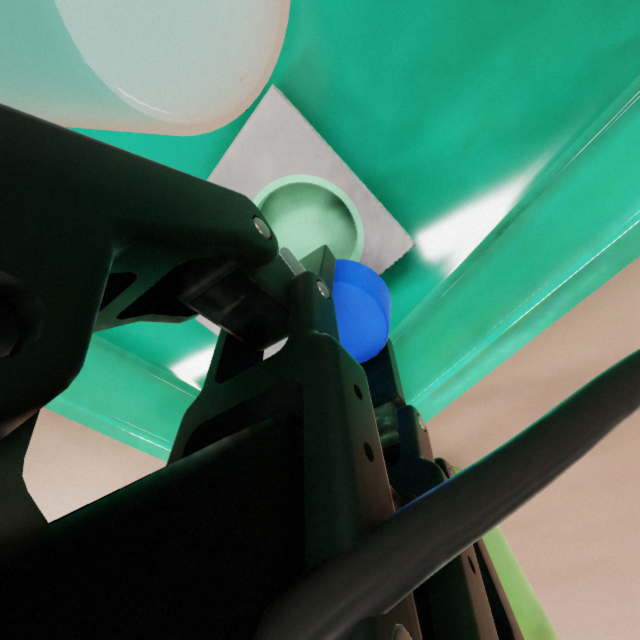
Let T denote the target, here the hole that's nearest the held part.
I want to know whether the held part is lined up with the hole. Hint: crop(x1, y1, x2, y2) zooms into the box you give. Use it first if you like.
crop(100, 150, 430, 480)
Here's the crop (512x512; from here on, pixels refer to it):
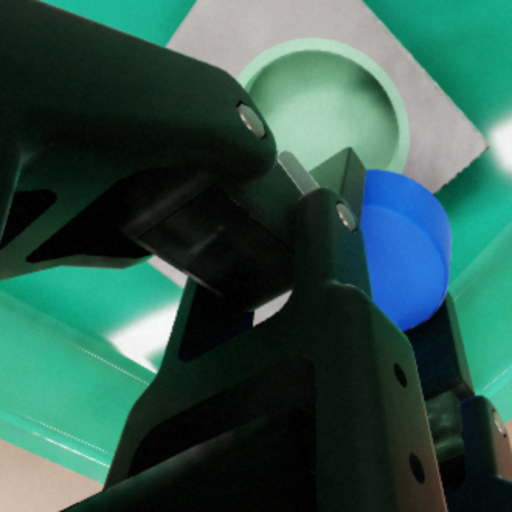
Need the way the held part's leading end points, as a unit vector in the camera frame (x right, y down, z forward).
[0.22, -0.56, 0.80]
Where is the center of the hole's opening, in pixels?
(315,141)
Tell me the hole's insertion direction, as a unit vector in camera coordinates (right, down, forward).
[0.08, -0.49, 0.87]
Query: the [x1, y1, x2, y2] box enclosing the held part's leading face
[305, 169, 451, 295]
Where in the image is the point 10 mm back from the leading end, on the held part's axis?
(369,259)
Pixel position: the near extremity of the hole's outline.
(328,51)
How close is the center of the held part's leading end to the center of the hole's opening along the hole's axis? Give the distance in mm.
5 mm
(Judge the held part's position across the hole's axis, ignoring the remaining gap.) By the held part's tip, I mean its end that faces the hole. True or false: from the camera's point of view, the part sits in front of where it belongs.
False
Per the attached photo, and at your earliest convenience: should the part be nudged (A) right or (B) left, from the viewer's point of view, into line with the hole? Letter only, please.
B
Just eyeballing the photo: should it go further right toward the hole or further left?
It should go further left.
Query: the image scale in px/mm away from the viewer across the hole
4.0
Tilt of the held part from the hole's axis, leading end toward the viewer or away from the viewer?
Toward
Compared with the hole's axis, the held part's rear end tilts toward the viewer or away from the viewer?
Away
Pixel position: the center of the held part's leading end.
(376,238)
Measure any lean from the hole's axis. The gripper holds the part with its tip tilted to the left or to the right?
The tip is tilted to the right.
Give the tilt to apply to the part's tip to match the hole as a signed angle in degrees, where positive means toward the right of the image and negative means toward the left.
-7°
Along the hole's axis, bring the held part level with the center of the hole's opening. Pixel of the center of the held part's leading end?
(376,229)
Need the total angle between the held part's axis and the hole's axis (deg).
10
